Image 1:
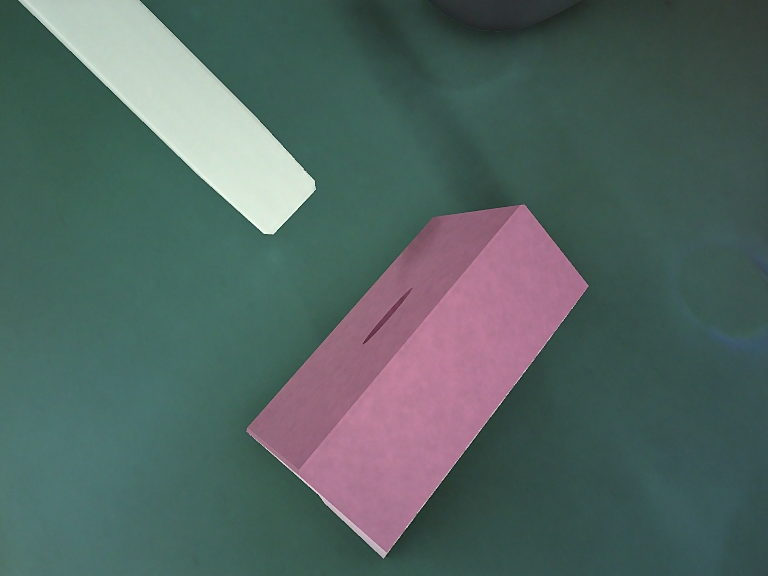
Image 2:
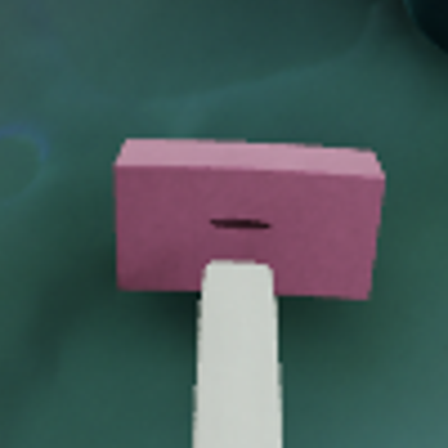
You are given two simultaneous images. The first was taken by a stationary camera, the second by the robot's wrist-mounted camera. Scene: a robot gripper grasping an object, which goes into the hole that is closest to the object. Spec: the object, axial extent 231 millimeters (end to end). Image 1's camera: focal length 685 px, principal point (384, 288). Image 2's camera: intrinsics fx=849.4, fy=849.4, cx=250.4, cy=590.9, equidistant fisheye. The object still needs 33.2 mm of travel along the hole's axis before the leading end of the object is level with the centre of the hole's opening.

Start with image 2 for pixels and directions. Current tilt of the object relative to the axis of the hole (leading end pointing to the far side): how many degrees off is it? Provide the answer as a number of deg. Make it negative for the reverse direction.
-5.5
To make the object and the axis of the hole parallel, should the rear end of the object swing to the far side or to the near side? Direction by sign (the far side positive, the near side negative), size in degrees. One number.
-5.5
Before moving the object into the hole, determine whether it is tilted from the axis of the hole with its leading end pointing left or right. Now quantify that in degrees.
0.7° left
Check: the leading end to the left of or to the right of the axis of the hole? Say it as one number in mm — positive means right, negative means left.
0
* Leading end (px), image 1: (294, 211)
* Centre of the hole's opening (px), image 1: (388, 315)
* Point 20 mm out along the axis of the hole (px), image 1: (331, 255)
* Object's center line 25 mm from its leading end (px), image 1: (208, 127)
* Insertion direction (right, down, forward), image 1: [0.64, 0.69, 0.33]
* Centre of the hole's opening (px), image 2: (240, 224)
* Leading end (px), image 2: (238, 264)
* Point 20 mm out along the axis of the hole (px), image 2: (239, 250)
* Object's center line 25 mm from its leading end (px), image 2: (238, 315)
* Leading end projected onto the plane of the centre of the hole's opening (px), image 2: (239, 219)
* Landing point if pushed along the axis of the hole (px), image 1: (391, 314)
